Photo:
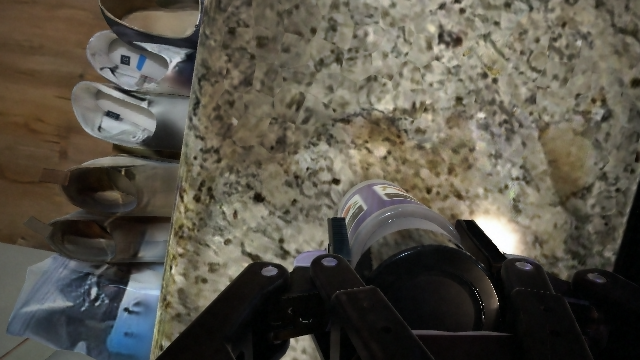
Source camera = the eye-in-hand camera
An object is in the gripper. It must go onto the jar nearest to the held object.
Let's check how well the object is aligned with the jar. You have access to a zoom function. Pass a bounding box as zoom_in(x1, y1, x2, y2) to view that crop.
zoom_in(290, 120, 530, 360)
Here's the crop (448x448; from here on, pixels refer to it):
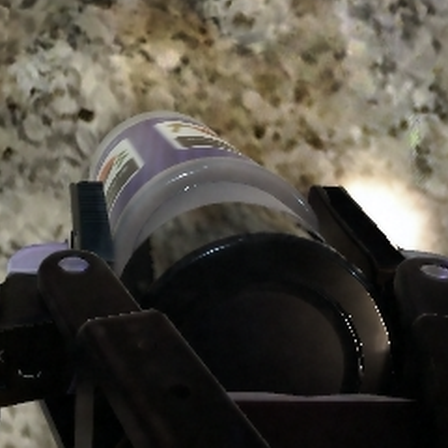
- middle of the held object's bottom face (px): [229, 317]
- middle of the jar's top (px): [243, 304]
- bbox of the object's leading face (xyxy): [111, 201, 347, 429]
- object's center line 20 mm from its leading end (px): [259, 365]
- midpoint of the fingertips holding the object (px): [199, 220]
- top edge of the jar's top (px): [247, 203]
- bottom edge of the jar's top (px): [240, 401]
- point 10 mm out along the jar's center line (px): [259, 325]
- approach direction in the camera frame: [-0.01, -0.13, 0.99]
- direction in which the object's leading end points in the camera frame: [-0.01, -0.11, 0.99]
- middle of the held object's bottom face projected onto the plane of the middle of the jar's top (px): [229, 316]
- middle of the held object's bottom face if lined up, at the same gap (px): [244, 304]
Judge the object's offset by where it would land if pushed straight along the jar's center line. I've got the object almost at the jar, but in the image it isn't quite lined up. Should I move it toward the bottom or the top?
top
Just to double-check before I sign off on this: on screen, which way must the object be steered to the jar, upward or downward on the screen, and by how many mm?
Upward, 2.5 mm
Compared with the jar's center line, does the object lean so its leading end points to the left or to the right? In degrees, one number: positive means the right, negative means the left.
0
